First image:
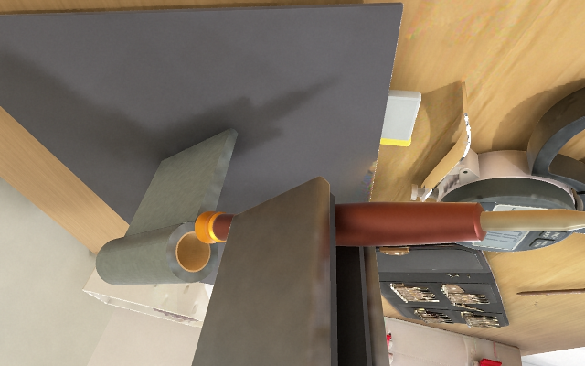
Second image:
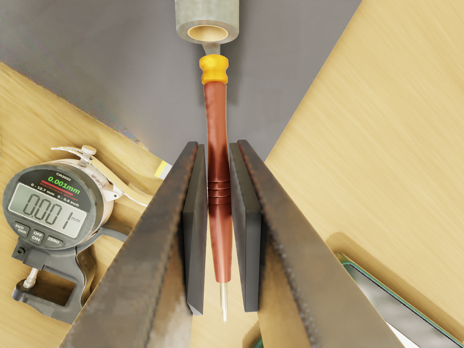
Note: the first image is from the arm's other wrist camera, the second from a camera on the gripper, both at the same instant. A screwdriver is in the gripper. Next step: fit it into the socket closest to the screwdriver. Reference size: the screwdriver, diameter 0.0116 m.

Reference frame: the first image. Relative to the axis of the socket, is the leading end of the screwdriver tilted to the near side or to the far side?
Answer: far side

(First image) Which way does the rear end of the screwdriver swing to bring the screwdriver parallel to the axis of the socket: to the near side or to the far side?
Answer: far side

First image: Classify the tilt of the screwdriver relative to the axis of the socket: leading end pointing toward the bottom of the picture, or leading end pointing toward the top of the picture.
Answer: up

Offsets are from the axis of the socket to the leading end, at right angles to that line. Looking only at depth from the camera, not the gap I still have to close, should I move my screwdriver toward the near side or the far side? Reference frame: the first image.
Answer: Toward the near side.

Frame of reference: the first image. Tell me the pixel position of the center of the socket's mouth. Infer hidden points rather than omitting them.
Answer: (194, 251)

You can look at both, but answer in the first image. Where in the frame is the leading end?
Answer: (208, 227)

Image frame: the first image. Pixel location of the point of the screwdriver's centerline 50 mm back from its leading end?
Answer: (309, 225)

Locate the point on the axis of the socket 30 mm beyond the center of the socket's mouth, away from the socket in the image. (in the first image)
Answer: (249, 244)

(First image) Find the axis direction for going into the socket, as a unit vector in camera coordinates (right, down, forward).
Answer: [-0.76, 0.20, 0.62]

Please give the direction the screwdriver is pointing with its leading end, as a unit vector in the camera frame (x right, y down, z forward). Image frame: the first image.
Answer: [-0.70, 0.10, 0.70]

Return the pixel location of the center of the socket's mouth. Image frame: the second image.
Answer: (208, 33)

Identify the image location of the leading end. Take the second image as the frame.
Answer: (213, 59)

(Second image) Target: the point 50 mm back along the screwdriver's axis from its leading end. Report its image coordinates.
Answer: (219, 184)

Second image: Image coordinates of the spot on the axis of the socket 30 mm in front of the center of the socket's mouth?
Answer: (209, 119)

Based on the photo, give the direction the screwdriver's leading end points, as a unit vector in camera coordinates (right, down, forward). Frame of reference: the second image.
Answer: [-0.04, -1.00, -0.06]

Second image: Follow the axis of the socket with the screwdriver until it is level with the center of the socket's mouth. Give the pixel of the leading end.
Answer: (213, 42)

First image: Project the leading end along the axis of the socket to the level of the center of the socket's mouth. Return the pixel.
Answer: (198, 229)

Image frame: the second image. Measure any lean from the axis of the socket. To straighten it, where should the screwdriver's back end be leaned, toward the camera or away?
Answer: It should be leaned away from the camera.

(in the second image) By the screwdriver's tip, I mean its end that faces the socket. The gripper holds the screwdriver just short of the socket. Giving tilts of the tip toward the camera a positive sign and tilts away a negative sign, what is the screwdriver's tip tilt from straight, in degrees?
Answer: -8°
